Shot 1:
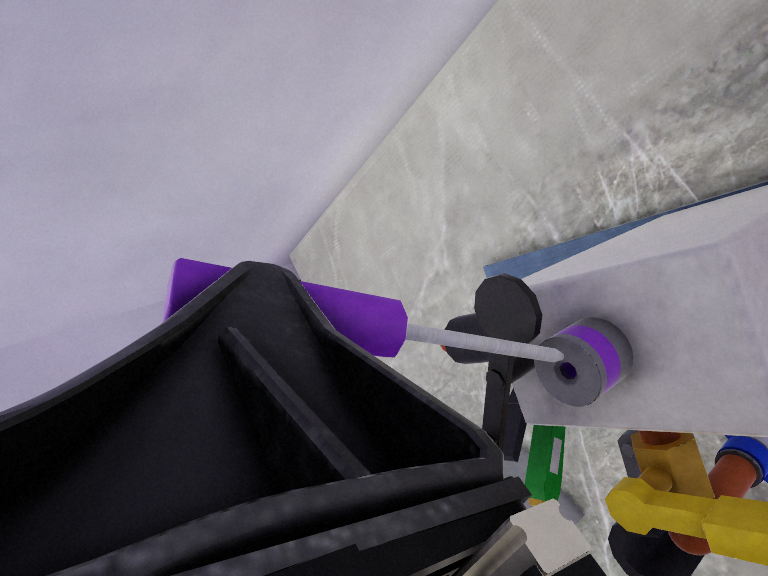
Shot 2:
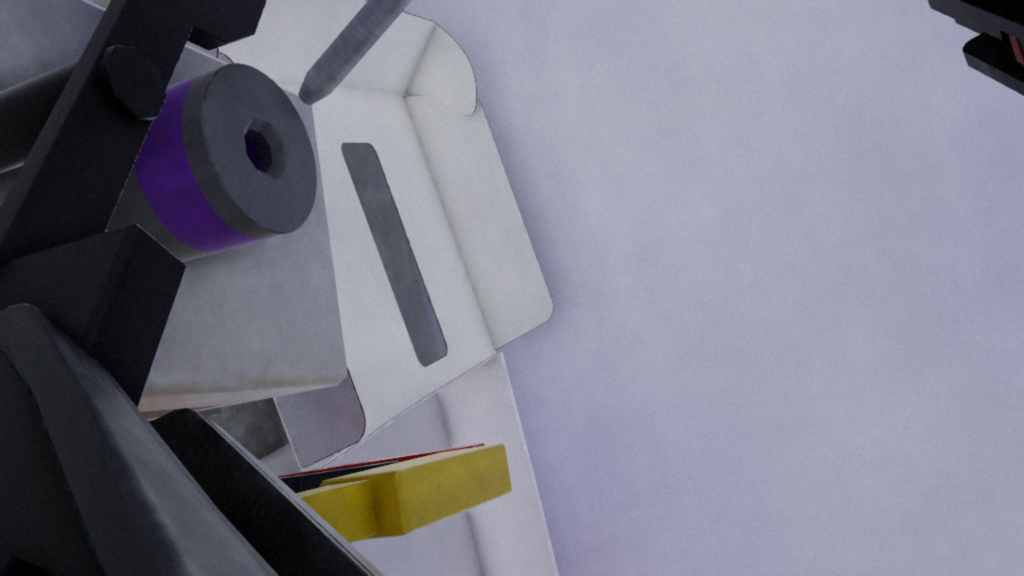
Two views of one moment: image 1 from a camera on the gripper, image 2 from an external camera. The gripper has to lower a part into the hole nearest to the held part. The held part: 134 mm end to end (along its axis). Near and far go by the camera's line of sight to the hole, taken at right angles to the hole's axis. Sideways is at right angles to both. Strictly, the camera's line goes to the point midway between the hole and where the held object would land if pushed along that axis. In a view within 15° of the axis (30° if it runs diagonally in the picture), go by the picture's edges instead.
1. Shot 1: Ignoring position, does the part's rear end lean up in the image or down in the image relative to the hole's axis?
up
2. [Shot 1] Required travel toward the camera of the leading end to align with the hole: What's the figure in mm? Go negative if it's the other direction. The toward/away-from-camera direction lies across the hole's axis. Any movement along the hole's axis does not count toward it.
-7.6
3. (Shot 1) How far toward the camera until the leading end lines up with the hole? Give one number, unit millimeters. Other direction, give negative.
-7.6
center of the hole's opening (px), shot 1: [565, 372]
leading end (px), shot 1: [561, 356]
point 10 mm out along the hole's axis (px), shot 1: [550, 382]
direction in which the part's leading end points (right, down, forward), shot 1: [0.88, 0.18, 0.45]
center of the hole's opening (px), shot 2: [265, 148]
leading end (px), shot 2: [304, 100]
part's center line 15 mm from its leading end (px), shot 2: [361, 33]
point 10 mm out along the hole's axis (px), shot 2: [316, 132]
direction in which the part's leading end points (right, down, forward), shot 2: [-0.69, 0.64, 0.34]
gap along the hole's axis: 5.3 mm
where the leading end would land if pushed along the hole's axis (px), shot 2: [277, 109]
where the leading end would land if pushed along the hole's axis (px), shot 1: [569, 351]
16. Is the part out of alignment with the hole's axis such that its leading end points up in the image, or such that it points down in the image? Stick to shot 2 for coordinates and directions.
down
